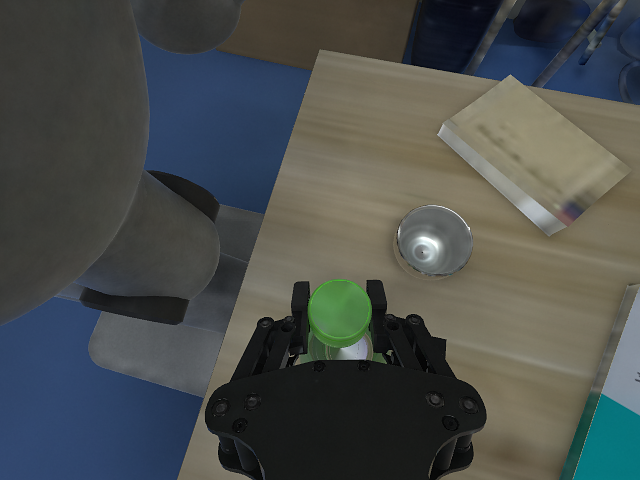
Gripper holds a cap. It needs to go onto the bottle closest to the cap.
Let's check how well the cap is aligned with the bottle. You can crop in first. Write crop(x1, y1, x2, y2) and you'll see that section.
crop(230, 210, 420, 400)
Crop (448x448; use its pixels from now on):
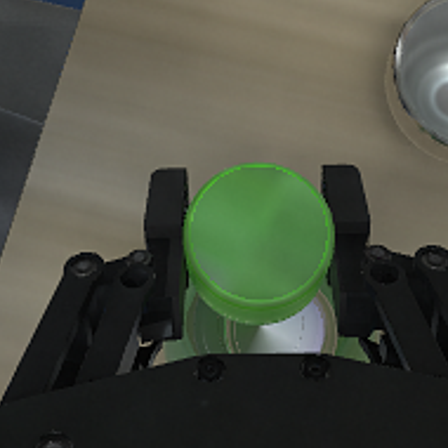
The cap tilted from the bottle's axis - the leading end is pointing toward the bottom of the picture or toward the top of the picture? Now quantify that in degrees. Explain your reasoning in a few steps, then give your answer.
Leading end at [256, 252]
10 mm back along its center line: [256, 240]
If it were straight, that would be at [257, 248]
The difference has a component of 8.2 px toward the top of the picture
At about 5.07 px/mm, that's 8.2 / 5.07 = 1.6 mm
Its back end leans asin(1.6 / 10) = 9° that way, so its leading end points toward the bottom of the picture
Answer: Down, 9°
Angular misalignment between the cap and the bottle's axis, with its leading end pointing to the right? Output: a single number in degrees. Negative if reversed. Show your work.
Leading end at [256, 252]
10 mm back along its center line: [256, 240]
If it were straight, that would be at [257, 248]
The difference has a component of 0.8 px to the left
At about 4.98 px/mm, that's 0.8 / 4.98 = 0.2 mm
Its back end leans asin(0.2 / 10) = 1° that way, so its leading end points to the right
Answer: 1
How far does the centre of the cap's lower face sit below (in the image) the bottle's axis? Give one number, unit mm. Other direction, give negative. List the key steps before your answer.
Leading end at [256, 252], bottle at [282, 330]
Gap along the axis ≈ 17.7 mm
Pushed straight on, it lands at [255, 258]
Its miss has a component of 71.8 px toward the top of the picture
Scale that way ≈ 4.5 px/mm
Offset = 71.8 / 4.5 = 16.0 mm
Answer: -16.0
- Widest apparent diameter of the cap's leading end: 143 px
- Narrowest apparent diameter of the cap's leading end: 140 px
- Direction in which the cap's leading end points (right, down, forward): [0.05, 0.45, 0.89]
